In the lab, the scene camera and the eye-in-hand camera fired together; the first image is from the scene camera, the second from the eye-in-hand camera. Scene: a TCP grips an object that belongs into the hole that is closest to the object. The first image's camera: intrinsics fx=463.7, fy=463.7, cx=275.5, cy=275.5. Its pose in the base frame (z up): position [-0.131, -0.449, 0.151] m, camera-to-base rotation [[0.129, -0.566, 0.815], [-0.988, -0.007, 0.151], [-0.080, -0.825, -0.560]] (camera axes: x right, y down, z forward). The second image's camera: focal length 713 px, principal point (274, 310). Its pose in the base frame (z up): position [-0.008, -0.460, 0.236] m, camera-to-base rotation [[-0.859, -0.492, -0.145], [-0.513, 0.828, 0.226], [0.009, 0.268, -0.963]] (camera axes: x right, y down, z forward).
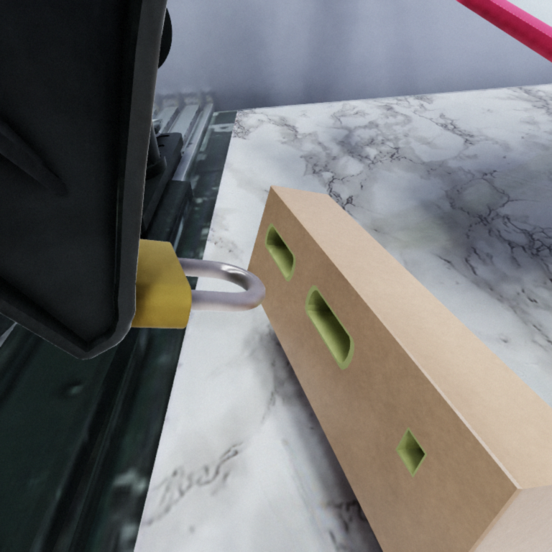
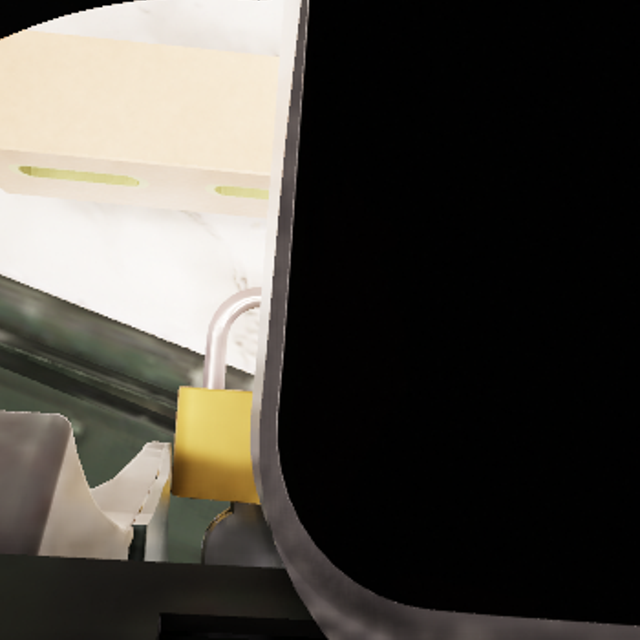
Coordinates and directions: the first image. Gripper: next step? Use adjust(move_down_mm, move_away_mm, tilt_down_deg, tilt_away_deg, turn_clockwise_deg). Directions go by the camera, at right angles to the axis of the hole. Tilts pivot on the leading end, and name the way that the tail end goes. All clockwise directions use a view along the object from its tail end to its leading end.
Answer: adjust(9.8, 5.9, 0, 1, 7)

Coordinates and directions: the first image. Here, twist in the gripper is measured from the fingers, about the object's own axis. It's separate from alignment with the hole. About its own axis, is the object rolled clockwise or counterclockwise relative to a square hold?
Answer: Counterclockwise
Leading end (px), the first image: (263, 287)
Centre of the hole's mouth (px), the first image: (327, 324)
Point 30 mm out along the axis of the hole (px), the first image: (236, 320)
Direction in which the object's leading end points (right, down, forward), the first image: [0.91, 0.08, 0.42]
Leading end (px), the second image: (264, 286)
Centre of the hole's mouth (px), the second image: (273, 195)
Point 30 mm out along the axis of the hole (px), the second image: (262, 313)
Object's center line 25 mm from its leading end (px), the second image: (257, 394)
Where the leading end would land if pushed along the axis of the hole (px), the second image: (274, 183)
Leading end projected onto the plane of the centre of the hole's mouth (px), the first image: (338, 293)
